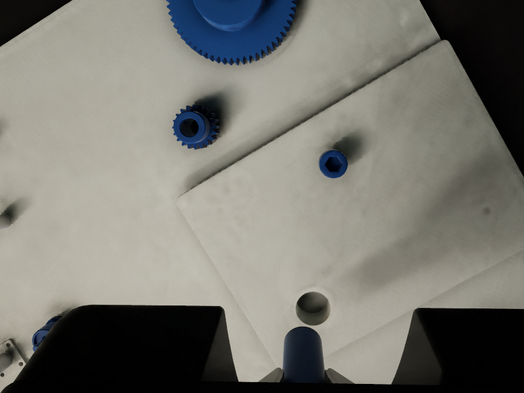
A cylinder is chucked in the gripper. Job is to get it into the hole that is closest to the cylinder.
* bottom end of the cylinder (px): [302, 343]
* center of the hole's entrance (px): [313, 308]
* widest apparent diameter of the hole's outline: 35 px
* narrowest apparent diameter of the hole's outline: 33 px
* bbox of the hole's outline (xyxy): [295, 291, 330, 325]
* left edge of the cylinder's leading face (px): [283, 344]
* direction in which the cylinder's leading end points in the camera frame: [0.04, -0.16, 0.99]
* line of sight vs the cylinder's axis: 31.8°
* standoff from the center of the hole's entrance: 33.6 mm
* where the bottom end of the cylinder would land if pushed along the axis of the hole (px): [301, 309]
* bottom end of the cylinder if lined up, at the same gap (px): [317, 342]
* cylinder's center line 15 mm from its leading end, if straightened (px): [303, 363]
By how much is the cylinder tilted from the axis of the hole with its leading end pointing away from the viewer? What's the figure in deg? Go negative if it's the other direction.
-3.9
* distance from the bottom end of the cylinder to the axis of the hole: 5.9 mm
